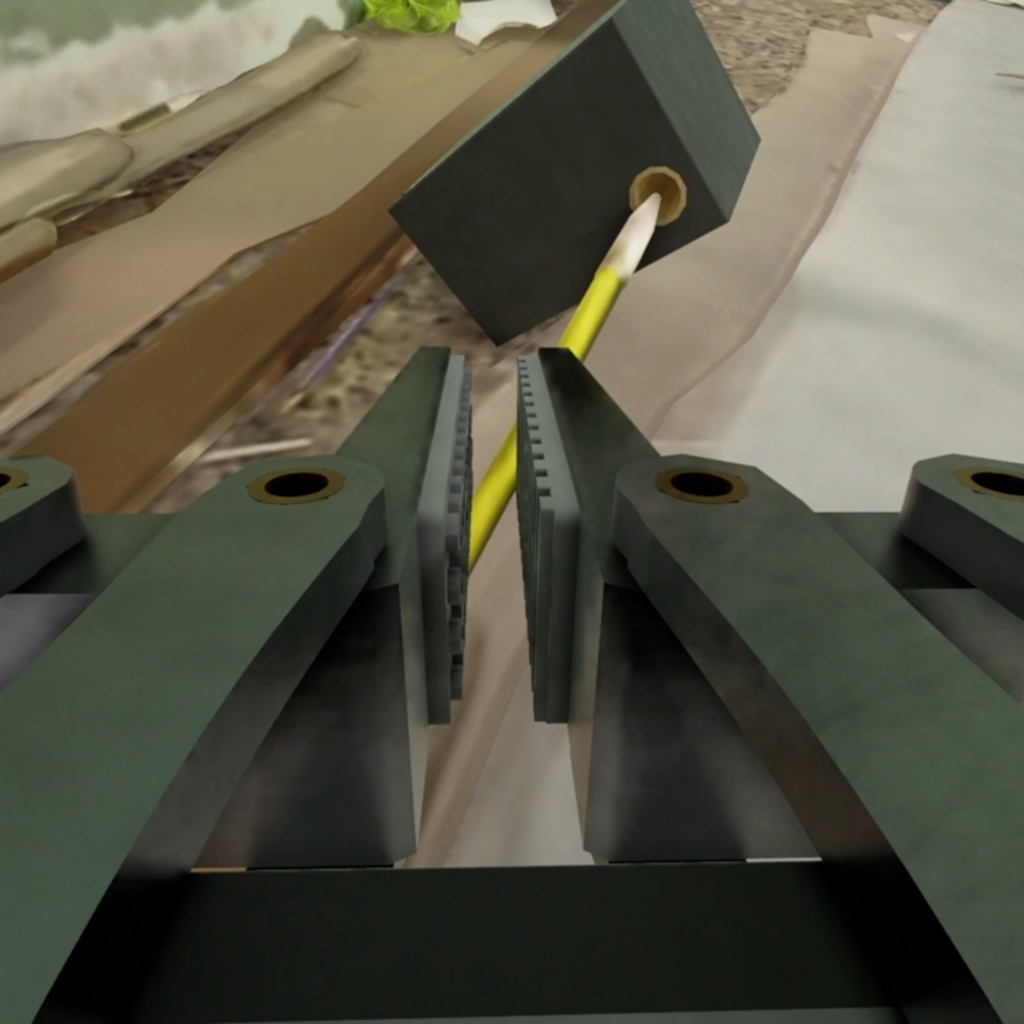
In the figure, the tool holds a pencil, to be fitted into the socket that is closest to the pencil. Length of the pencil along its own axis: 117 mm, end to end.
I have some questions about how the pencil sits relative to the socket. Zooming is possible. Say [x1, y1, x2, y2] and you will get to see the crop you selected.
[530, 100, 740, 310]
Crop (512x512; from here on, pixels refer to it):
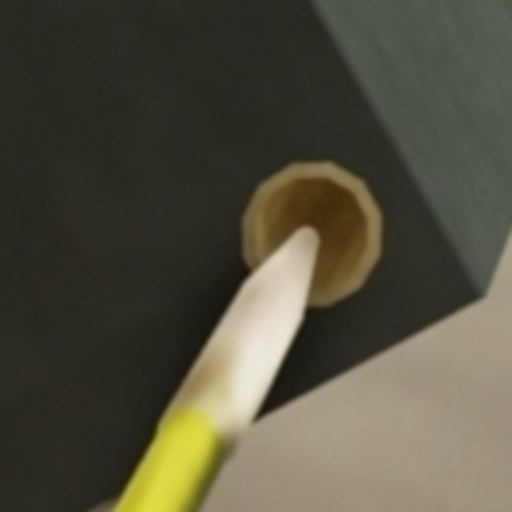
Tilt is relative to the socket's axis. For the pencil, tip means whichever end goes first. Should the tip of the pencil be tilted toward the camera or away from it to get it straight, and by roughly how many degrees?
Away from the camera, 15.4°
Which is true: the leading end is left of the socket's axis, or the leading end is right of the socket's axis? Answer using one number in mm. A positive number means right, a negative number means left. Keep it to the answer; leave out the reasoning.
-0.2
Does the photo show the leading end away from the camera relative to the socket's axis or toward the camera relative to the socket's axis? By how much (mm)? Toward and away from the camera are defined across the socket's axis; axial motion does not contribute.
Toward, 0.2 mm
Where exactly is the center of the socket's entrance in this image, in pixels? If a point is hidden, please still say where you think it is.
(310, 236)
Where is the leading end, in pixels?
(307, 237)
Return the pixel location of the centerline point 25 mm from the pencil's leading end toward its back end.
(188, 454)
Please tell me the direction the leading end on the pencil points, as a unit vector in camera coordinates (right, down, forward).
[0.43, -0.82, 0.38]
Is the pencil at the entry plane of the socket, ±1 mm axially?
Yes
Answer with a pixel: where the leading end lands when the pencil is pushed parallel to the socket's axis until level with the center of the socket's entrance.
(310, 233)
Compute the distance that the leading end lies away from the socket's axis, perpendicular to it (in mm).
0.3 mm
